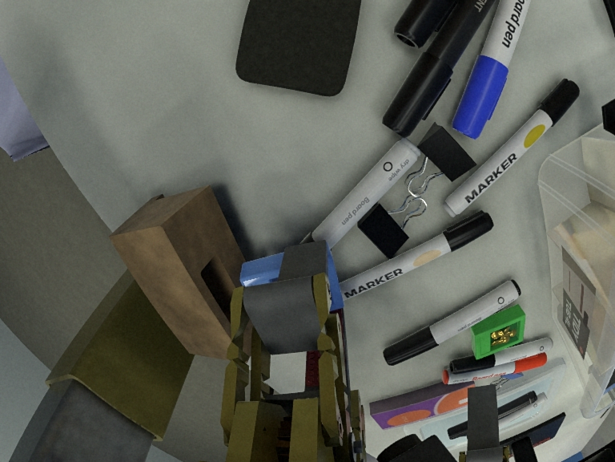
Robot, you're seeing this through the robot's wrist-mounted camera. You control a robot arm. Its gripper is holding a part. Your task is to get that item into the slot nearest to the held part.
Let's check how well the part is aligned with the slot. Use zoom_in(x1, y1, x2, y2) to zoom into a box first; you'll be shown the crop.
zoom_in(160, 240, 360, 440)
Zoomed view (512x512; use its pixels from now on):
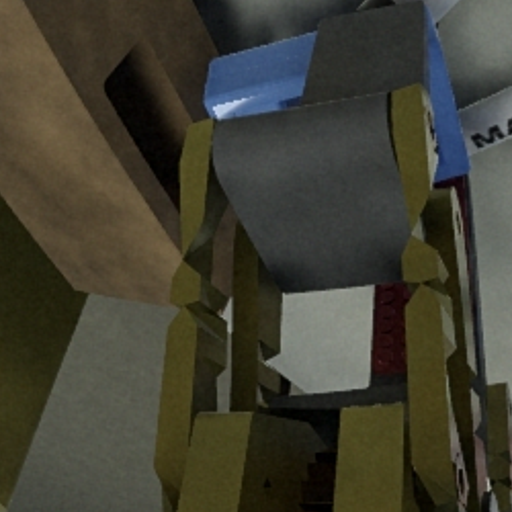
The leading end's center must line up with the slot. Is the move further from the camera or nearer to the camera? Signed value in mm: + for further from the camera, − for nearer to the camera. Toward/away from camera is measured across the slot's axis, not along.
-19
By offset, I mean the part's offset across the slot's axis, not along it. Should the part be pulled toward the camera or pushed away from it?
pulled
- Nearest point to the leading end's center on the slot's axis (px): [188, 135]
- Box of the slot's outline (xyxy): [100, 33, 223, 230]
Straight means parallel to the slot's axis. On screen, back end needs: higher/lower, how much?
Lower, 13.1°
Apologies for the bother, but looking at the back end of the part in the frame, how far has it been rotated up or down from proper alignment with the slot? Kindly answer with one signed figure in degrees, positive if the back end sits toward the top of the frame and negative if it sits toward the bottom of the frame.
+13.1°
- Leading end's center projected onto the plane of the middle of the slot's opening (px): [214, 144]
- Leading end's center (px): [235, 144]
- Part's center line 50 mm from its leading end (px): [434, 93]
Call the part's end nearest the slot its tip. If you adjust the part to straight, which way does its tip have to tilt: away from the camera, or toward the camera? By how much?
Away from the camera, 19.4 degrees
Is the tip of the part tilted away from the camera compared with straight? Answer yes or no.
no
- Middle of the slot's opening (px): [166, 135]
